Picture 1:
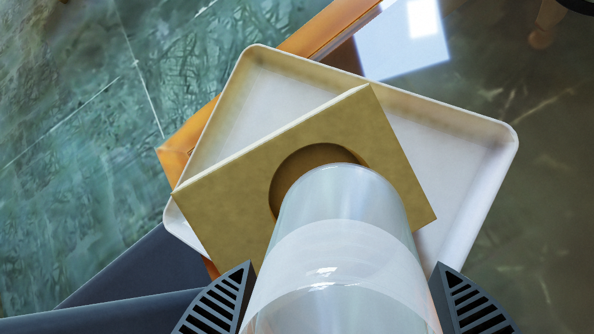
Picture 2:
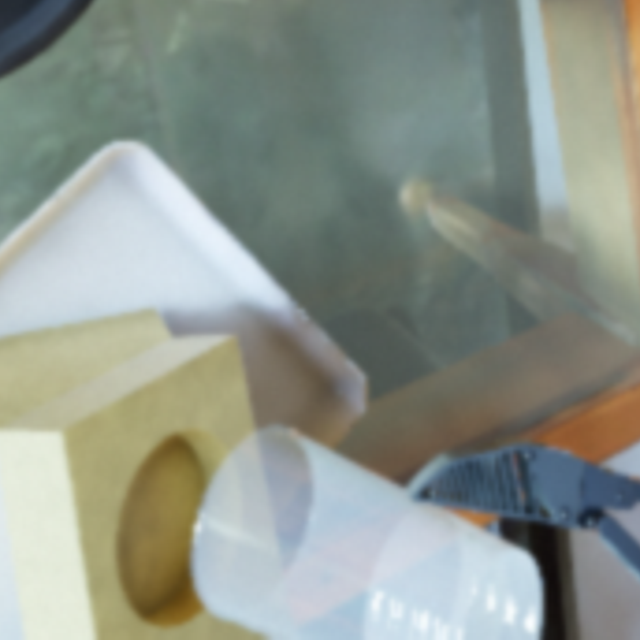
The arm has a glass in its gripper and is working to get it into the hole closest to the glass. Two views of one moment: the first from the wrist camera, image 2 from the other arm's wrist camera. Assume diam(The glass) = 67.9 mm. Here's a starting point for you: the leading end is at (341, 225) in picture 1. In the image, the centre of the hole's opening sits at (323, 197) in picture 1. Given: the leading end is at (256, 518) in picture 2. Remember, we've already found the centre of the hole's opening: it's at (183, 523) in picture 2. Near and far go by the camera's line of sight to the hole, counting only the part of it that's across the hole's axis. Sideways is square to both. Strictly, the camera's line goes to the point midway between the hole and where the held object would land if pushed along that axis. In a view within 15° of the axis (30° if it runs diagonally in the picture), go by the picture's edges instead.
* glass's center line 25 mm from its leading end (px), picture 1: (341, 240)
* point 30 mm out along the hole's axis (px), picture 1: (333, 209)
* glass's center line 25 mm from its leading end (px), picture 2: (299, 538)
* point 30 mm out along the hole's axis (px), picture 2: (233, 528)
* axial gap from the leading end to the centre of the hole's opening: 35.1 mm
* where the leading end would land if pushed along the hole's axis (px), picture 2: (197, 514)
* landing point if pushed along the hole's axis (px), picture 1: (329, 209)
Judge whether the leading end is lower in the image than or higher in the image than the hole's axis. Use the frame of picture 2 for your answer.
higher
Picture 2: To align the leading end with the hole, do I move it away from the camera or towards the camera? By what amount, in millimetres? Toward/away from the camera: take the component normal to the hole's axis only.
7.5 mm towards
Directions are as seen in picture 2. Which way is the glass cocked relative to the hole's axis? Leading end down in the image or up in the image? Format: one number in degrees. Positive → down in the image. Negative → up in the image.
-13
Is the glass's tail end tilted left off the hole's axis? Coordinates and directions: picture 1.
yes
